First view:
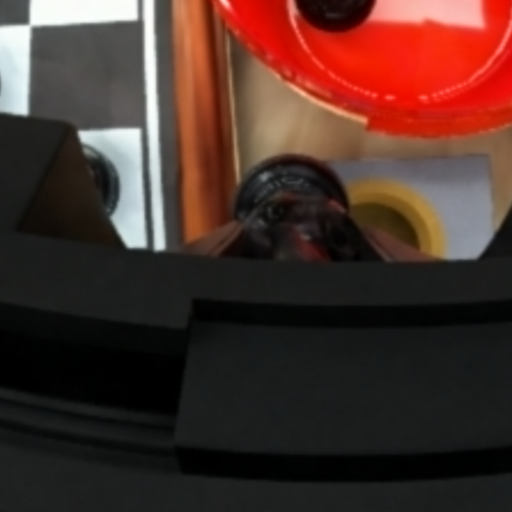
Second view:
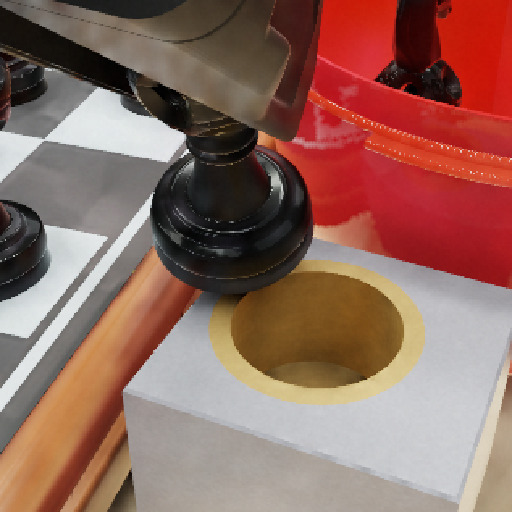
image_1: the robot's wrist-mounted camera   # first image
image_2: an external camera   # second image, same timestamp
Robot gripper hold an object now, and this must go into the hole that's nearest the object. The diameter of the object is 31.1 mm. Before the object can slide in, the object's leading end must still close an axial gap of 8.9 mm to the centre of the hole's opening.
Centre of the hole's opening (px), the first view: [373, 248]
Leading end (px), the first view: [291, 210]
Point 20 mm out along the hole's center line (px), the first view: [378, 243]
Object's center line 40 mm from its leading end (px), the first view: [297, 246]
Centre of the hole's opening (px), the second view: [317, 325]
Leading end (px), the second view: [234, 227]
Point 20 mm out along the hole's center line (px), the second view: [322, 237]
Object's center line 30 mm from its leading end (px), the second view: [219, 119]
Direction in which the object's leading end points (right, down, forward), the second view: [-0.01, 0.60, 0.80]
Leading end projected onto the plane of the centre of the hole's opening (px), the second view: [234, 264]
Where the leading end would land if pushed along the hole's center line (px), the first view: [292, 213]

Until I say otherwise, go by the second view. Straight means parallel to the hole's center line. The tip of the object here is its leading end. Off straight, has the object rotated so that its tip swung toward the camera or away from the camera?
Away from the camera

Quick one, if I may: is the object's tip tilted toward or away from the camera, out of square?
Away

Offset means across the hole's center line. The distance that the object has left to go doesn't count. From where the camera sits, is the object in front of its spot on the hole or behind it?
behind

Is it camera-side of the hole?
No.

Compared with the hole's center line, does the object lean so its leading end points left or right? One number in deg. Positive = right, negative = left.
3

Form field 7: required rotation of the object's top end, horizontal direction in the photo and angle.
Right, 3°

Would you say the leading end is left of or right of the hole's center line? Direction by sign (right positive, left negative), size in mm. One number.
-16

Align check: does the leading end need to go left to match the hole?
No
